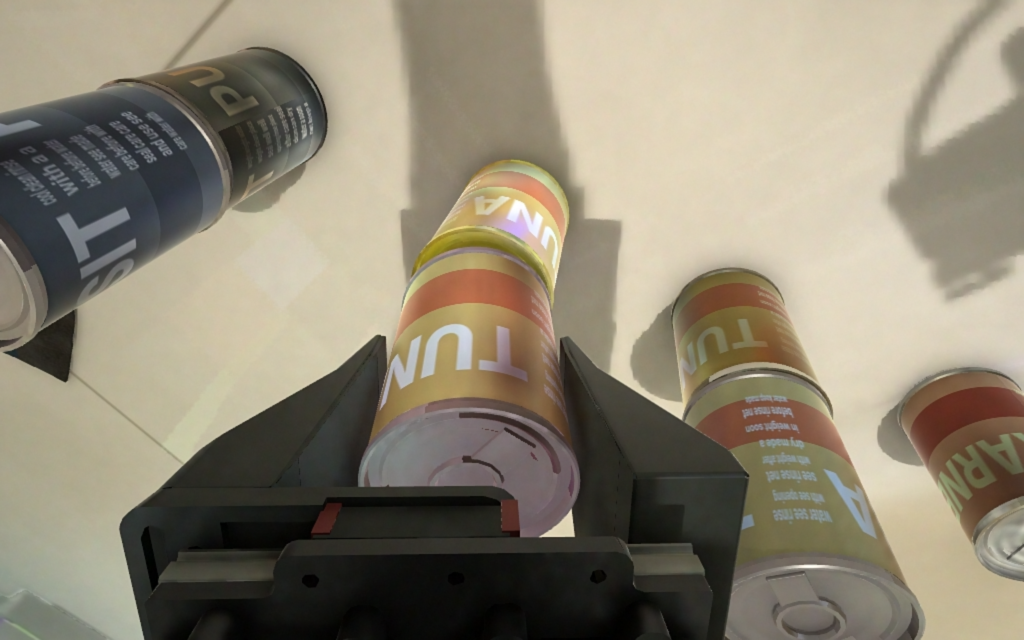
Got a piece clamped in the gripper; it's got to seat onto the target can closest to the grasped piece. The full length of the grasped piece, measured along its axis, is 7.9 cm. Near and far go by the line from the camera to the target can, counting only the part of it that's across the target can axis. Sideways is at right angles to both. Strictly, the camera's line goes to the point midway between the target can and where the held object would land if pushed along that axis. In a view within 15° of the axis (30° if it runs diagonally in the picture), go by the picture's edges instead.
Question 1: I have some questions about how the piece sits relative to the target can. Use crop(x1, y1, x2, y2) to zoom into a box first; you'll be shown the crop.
crop(300, 140, 680, 520)
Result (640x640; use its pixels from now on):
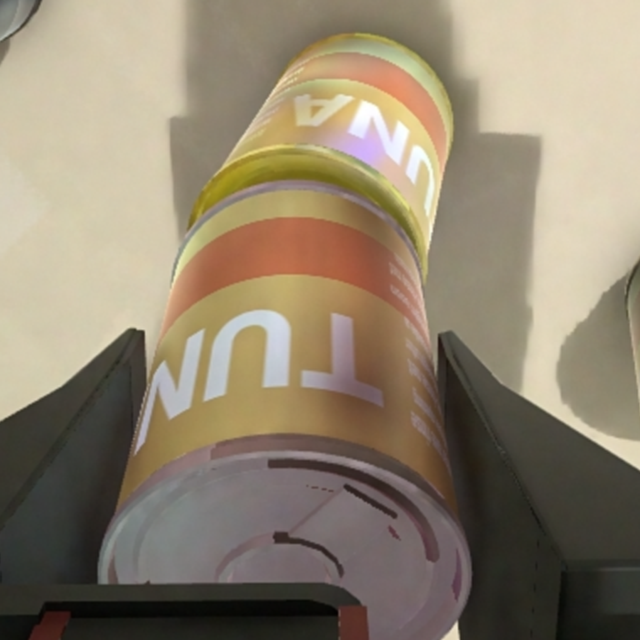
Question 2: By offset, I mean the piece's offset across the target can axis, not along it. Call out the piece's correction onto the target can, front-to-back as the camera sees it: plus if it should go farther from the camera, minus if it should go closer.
-3.0 mm
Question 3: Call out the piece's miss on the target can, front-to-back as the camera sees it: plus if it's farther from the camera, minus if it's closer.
+3.0 mm
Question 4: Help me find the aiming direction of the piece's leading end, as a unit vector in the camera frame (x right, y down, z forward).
[-0.03, -0.57, 0.82]
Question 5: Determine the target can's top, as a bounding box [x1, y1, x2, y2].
[185, 149, 426, 360]
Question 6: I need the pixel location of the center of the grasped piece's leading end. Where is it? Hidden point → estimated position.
(298, 290)
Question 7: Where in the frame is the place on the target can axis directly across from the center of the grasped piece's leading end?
(297, 278)
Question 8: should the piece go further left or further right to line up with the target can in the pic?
further left
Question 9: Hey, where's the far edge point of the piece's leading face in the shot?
(260, 382)
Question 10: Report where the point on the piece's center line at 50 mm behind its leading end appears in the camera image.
(292, 453)
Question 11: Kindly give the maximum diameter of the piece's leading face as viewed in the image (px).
250 px
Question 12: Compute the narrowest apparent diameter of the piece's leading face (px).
207 px
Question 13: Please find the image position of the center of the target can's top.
(304, 262)
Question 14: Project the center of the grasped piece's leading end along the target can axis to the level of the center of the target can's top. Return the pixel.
(304, 275)
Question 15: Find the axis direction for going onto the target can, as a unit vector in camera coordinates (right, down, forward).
[0.17, -0.54, 0.82]
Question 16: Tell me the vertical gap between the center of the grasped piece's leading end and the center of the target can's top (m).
0.0064 m
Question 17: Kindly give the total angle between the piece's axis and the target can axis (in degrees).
12°
